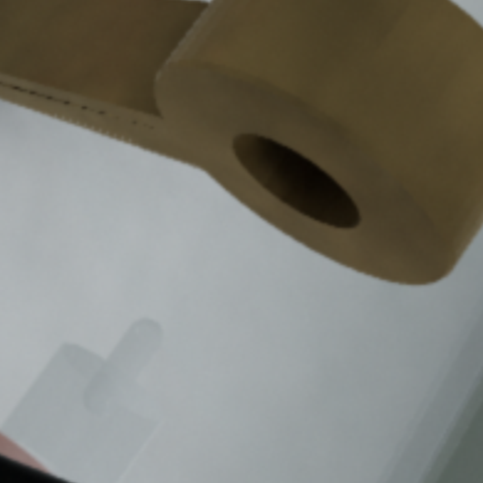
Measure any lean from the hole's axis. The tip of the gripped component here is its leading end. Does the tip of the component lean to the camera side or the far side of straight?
It leans to the far side, by 8°.
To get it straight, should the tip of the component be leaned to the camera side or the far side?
Lean it 8° to the camera side.
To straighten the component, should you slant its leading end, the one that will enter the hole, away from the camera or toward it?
toward
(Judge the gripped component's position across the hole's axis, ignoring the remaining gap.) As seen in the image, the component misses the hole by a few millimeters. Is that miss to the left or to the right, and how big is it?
To the left, 3.2 mm
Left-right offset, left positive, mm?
3.2 mm
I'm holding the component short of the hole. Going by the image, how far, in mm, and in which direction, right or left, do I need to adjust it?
3.2 mm, right
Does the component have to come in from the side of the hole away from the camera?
Yes
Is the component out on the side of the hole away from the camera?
Yes
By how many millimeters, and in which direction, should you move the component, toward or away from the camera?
3.7 mm toward the camera
